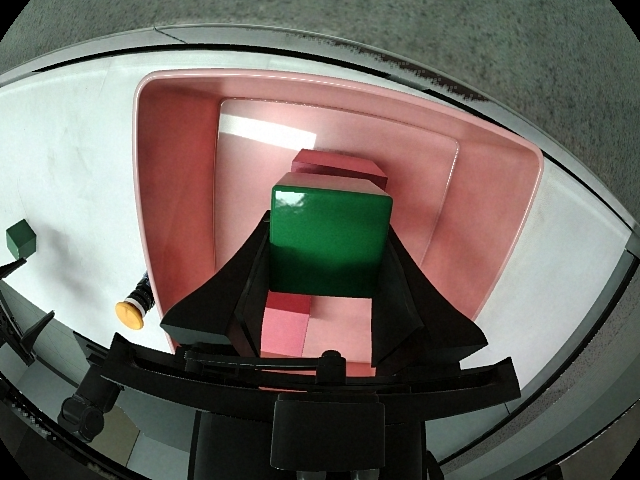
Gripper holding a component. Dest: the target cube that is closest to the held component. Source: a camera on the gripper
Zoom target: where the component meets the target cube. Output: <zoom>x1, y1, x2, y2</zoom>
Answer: <zoom>250, 110, 470, 330</zoom>
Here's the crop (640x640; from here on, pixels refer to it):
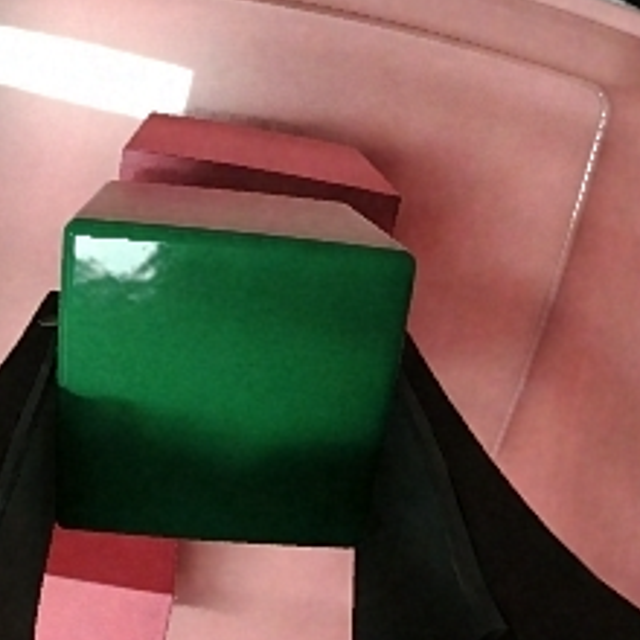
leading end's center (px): (216, 307)
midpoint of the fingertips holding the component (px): (221, 333)
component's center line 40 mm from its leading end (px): (224, 380)
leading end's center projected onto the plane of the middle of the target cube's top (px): (216, 287)
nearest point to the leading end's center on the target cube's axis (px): (241, 322)

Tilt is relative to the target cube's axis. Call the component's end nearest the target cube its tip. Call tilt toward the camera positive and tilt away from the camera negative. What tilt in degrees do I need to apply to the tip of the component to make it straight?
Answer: +5.5°

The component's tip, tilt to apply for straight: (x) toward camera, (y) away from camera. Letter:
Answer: x

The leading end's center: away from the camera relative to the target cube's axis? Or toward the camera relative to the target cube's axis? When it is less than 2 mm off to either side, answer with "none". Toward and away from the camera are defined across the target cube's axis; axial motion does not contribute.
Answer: toward

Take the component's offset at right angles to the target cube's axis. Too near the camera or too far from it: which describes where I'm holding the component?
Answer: Too near the camera.

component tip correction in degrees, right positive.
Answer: 2.2

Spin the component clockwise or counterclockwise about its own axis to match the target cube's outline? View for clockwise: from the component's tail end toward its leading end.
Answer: clockwise

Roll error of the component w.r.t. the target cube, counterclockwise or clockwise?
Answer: counterclockwise
